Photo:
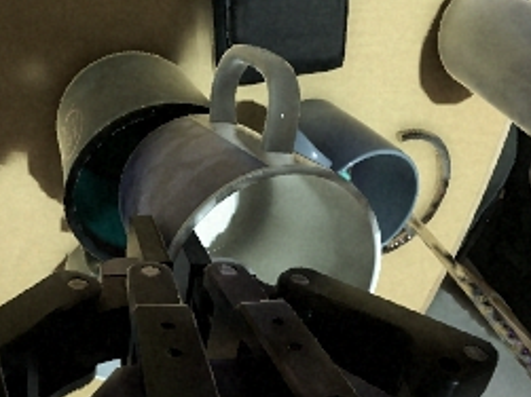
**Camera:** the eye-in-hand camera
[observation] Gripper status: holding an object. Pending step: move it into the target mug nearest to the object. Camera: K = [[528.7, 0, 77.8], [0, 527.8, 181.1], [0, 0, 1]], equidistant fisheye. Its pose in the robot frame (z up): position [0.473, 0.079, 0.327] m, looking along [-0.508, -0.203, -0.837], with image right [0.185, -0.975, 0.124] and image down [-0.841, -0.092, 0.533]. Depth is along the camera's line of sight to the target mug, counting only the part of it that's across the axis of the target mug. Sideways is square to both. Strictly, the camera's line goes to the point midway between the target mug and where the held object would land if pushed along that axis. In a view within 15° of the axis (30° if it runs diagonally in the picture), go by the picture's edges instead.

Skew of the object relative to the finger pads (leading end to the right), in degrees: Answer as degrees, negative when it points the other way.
-1.8

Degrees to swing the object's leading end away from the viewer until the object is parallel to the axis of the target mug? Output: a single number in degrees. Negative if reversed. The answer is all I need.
-15.3

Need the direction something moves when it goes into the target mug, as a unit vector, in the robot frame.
[0.00, 0.00, -1.00]

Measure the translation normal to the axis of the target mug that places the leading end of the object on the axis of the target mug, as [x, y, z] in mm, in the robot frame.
[-17.5, 5.0, 0.0]

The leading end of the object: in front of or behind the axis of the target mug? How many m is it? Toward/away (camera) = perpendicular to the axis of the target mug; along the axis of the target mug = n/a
0.0105 m in front

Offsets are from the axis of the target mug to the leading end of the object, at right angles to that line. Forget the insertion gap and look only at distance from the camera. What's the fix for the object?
Move it away from the camera.

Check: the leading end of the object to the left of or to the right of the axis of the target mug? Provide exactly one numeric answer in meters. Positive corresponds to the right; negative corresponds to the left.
0.0148

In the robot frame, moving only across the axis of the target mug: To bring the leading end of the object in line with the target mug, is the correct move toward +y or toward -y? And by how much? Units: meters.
0.0050 m +y

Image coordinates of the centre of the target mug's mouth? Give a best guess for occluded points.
[165, 197]

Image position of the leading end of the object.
[197, 193]

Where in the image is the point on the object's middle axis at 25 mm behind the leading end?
[214, 212]

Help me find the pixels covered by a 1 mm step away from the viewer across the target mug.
1.5

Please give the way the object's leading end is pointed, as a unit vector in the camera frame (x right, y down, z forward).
[-0.07, -0.29, 0.96]

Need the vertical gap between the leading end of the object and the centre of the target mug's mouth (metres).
0.0224

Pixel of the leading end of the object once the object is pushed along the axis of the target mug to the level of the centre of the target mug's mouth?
[184, 169]
